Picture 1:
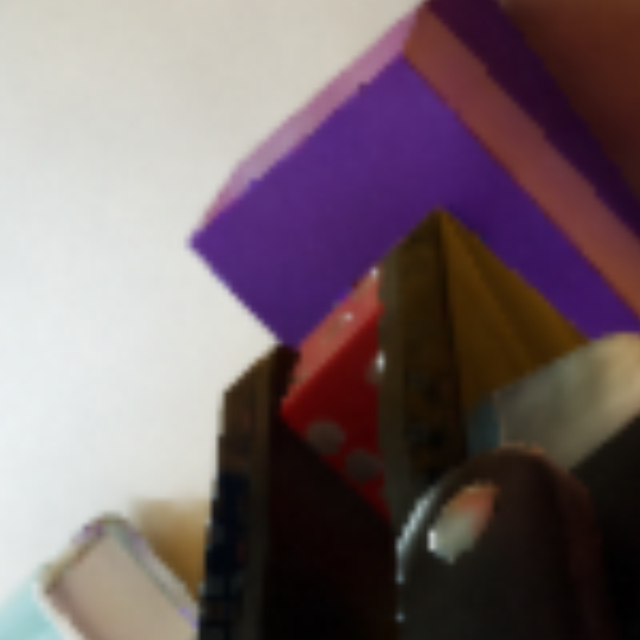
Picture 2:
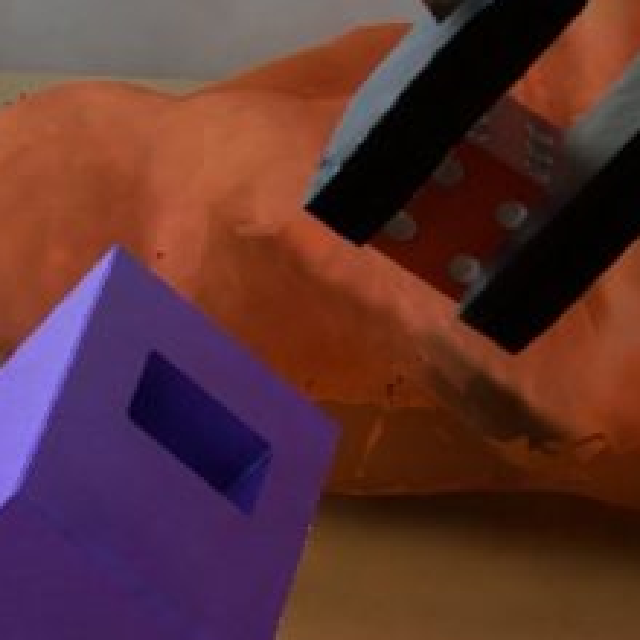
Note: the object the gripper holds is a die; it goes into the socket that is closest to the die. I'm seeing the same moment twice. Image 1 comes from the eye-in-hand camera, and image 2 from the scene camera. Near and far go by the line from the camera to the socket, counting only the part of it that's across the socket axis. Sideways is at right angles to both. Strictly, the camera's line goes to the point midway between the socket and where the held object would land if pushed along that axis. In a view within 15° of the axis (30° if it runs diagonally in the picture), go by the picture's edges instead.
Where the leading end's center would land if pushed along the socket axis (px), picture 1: [430, 254]
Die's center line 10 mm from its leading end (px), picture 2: [478, 164]
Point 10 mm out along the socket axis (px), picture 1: [436, 345]
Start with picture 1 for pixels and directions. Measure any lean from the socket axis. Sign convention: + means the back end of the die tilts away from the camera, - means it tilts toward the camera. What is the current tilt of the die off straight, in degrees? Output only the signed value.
+4
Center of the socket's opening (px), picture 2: [200, 431]
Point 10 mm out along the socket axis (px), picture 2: [267, 362]
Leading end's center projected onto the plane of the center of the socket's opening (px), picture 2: [232, 428]
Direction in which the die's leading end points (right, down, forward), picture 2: [-0.55, 0.68, 0.48]
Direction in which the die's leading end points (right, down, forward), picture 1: [0.06, -0.32, 0.94]
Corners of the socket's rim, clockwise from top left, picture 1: [331, 301], [448, 202], [554, 317], [436, 412]
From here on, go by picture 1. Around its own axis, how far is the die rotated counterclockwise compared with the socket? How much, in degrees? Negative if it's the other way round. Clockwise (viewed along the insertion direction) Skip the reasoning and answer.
7
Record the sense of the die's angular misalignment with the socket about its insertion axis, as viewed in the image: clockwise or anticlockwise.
anticlockwise
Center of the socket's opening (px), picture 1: [442, 309]
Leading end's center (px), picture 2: [415, 238]
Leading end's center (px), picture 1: [411, 354]
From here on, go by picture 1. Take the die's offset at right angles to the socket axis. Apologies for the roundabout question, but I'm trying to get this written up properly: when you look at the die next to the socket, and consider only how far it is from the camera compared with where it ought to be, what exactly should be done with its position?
Move it farther from the camera
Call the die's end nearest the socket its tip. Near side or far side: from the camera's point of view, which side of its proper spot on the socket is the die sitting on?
Near side
